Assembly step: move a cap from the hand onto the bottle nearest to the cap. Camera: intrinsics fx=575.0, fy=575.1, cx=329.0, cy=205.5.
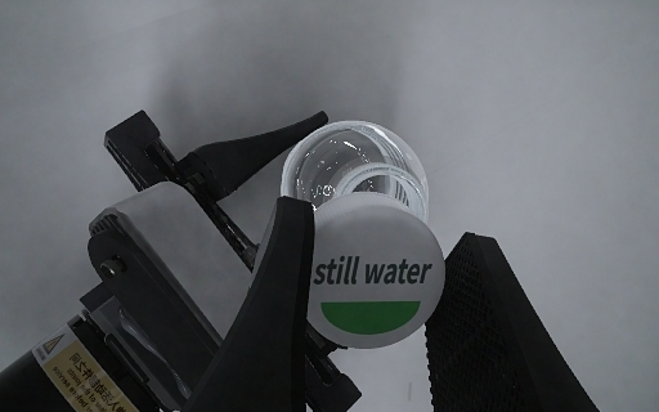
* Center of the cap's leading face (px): (360, 260)
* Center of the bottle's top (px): (384, 213)
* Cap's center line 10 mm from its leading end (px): (370, 277)
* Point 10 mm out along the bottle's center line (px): (390, 217)

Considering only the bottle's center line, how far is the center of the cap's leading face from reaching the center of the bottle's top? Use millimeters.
Hard to tell from nearly end-on: roughly 21 to 38 mm. A look from the side would help.
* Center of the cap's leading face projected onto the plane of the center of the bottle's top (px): (345, 236)

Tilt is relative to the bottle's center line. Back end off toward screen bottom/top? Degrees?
Toward screen bottom, 9°

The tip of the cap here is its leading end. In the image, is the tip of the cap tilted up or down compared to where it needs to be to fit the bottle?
up

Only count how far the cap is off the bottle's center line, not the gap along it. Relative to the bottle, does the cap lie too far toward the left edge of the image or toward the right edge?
It lies too far toward the left edge.

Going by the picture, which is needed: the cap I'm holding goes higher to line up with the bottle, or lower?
higher
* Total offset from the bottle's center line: 12.5 mm
